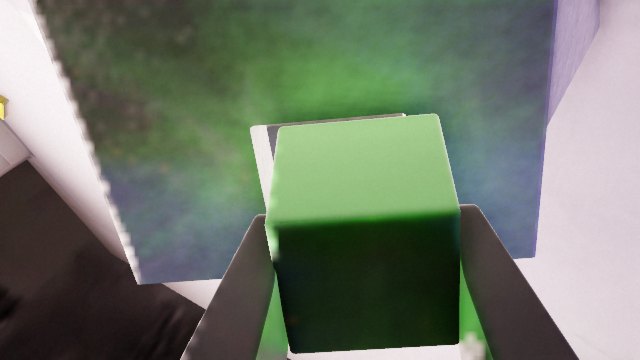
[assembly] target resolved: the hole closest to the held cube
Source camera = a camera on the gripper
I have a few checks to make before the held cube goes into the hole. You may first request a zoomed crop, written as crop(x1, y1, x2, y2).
crop(210, 0, 550, 340)
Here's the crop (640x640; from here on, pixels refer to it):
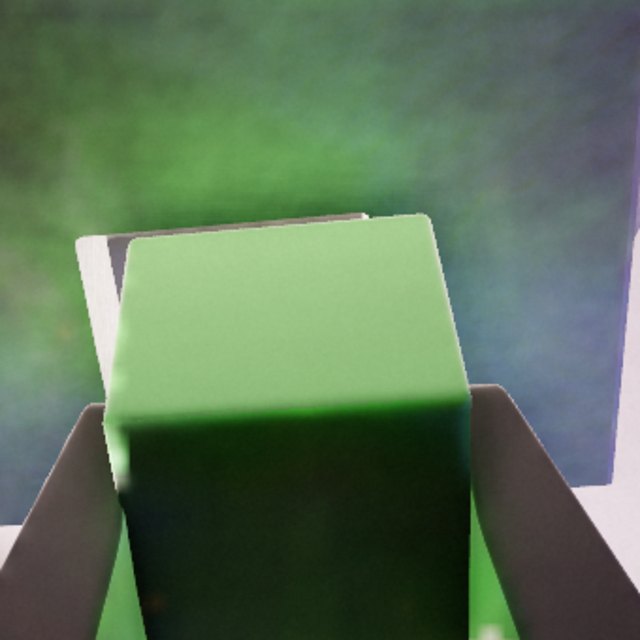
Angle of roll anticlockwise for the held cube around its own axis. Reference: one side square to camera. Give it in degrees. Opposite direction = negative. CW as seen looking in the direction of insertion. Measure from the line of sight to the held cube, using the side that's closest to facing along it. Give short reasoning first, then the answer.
Across its leading end, its midline runs from (147, 356) to (432, 334)
Square to the camera, that would run from (147, 351) to (432, 339)
So it's rolled about 2° anticlockwise
So: 2
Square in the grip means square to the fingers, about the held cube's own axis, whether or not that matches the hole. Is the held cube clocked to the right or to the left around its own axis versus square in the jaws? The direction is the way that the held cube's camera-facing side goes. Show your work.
Across its leading end, its midline runs from (147, 356) to (432, 334)
Square in the fingers, that would run from (147, 353) to (432, 338)
So it's rolled about 2° to the left
So: left
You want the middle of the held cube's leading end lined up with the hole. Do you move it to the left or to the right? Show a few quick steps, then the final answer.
Leading end at (288, 345), hole at (235, 342)
Gap along the axis ≈ 4.6 mm
Pushed straight in, it lands at (287, 317)
Its miss has a component of 52.6 px to the right
Scale that way ≈ 10.14 px/mm
Offset = 52.6 / 10.14 = 5.2 mm
So: left
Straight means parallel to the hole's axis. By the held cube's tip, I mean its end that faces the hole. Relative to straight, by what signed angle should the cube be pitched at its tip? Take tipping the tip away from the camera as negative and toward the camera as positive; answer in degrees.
+2°
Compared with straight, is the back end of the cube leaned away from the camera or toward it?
Toward the camera
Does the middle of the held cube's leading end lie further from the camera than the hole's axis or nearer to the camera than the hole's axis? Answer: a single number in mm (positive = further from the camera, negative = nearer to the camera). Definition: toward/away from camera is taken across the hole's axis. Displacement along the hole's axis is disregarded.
-3.1
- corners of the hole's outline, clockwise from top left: (72, 237), (369, 211), (381, 437), (119, 455)
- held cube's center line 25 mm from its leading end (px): (297, 526)
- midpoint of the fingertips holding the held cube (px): (270, 426)
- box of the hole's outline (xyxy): [72, 211, 381, 455]
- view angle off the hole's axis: 37 deg
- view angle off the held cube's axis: 35 deg
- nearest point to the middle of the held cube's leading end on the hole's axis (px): (235, 371)
